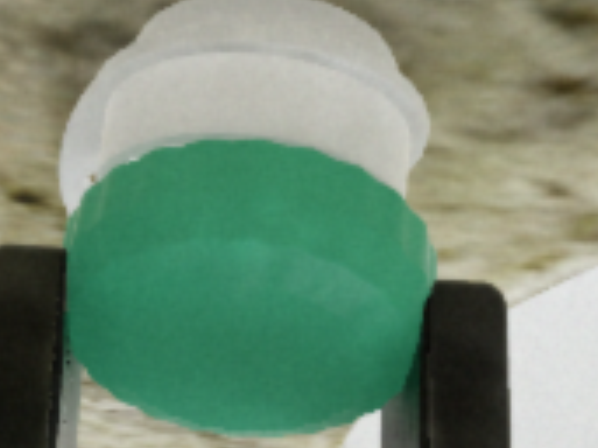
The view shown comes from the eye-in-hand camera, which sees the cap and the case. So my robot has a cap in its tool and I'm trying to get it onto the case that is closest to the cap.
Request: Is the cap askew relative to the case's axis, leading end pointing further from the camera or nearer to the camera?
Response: further
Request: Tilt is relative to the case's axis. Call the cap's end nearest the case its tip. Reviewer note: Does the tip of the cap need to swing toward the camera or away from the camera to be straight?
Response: The tip needs to swing 15° toward the camera.
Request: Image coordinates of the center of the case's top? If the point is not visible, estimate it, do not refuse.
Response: (247, 206)
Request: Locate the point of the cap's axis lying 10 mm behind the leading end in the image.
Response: (238, 359)
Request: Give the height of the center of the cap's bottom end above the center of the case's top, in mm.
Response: 5.3
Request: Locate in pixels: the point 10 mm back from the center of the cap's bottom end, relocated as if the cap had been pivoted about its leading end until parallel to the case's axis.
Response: (234, 373)
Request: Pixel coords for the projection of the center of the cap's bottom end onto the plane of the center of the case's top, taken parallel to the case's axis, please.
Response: (254, 206)
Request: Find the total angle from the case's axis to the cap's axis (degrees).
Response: 15
